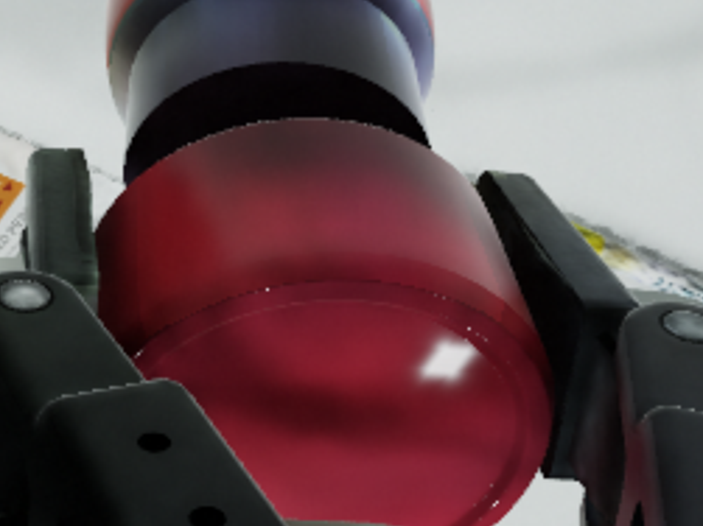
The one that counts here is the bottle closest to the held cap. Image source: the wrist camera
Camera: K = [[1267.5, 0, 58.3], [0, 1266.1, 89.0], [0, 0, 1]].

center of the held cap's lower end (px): (285, 283)
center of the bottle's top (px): (276, 180)
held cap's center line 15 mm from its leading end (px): (299, 370)
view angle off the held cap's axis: 41.8 degrees
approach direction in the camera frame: [0.07, -0.65, 0.75]
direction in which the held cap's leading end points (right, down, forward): [0.04, -0.54, 0.84]
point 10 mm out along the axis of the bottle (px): (281, 234)
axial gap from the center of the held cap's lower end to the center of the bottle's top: 18.5 mm
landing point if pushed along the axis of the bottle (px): (276, 180)
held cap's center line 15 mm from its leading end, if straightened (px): (293, 382)
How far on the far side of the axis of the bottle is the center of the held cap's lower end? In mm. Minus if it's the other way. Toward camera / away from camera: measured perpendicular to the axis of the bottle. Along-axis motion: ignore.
-0.1
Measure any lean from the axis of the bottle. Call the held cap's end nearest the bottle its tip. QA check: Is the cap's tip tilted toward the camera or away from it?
The tip is tilted 7.9° away from the camera.
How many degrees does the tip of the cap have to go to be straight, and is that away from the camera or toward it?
7.9°, toward the camera
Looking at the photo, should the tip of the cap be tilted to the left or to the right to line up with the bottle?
To the right.
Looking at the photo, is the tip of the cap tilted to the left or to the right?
To the left.
